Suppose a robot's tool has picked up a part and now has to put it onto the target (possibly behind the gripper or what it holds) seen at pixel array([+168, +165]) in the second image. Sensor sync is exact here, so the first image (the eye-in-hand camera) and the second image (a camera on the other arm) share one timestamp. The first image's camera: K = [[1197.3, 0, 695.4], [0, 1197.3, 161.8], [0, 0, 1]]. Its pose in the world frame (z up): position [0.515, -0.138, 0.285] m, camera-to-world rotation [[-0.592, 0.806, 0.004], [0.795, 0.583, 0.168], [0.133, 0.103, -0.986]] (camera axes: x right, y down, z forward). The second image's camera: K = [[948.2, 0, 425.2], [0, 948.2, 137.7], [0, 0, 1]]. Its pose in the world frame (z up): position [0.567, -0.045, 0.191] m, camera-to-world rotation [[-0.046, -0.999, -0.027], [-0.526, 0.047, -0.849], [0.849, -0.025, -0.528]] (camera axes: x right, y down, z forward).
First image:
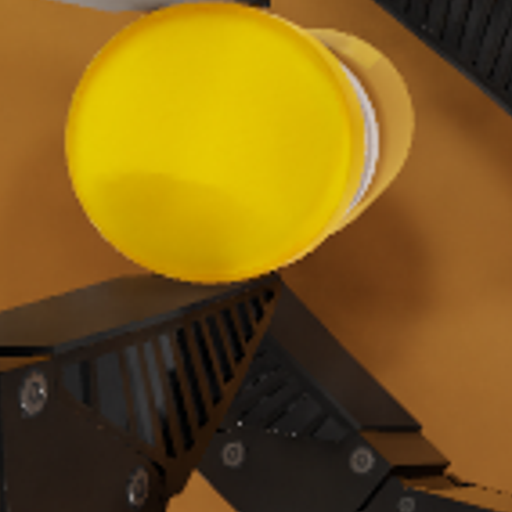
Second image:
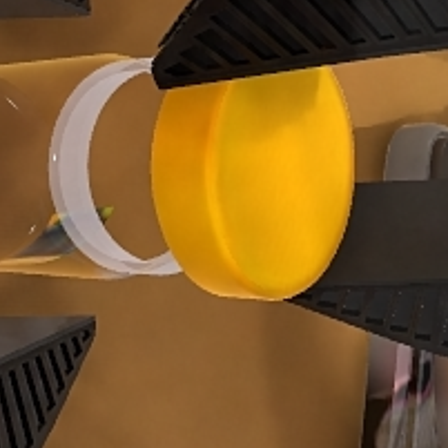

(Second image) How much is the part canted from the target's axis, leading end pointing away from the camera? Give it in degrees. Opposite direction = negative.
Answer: -6
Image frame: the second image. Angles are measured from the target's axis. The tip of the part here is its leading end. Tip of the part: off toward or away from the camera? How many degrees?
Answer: Toward, 6°
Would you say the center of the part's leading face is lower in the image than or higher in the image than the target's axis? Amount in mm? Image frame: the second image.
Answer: Lower, 0.1 mm
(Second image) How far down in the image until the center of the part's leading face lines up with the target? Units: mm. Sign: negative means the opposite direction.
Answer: -0.1
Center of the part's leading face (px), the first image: (232, 142)
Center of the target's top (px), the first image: (261, 144)
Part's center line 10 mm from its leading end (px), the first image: (211, 142)
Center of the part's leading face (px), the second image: (235, 165)
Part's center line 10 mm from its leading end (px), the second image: (283, 165)
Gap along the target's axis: 14.0 mm
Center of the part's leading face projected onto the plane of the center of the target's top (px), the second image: (178, 166)
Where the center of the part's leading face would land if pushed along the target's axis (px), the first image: (251, 135)
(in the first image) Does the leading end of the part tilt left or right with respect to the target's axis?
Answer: Right
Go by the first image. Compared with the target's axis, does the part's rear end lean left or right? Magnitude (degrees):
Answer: Left, 4°
